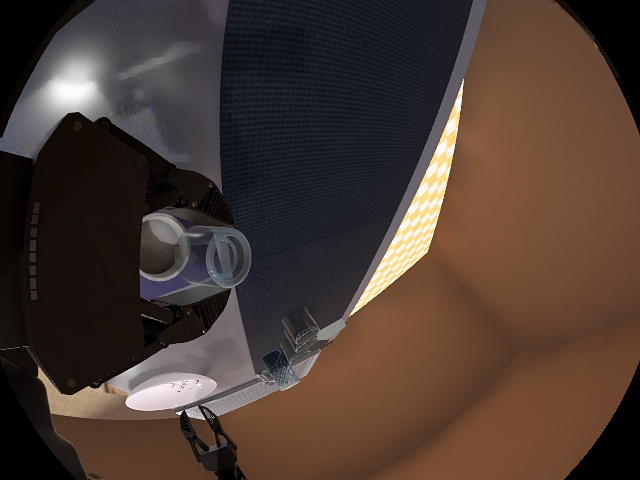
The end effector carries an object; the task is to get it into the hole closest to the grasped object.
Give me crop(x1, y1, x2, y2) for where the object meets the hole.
crop(120, 130, 310, 320)
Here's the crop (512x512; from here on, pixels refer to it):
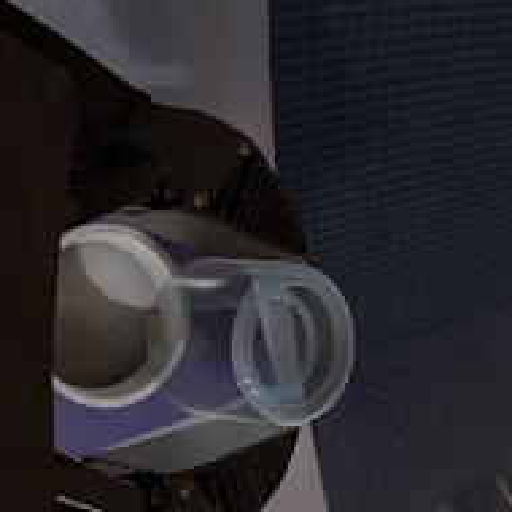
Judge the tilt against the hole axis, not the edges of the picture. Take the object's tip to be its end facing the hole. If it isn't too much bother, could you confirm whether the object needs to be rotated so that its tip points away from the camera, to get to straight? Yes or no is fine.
Yes
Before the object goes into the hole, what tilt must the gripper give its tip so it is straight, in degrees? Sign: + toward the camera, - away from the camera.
-13°
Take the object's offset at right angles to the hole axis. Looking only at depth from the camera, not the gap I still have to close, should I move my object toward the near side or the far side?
Toward the near side.
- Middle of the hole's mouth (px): [107, 316]
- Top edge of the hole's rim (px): [117, 233]
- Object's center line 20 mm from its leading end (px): [250, 341]
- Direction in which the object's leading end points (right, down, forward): [-0.89, -0.01, 0.45]
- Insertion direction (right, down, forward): [-0.77, 0.01, 0.64]
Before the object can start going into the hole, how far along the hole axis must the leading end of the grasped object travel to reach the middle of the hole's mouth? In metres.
Can't tell exactly from nearly end-on: about 0.0050 to 0.0270 m. A side view would help.
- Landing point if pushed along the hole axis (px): [202, 336]
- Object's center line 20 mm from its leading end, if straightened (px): [237, 340]
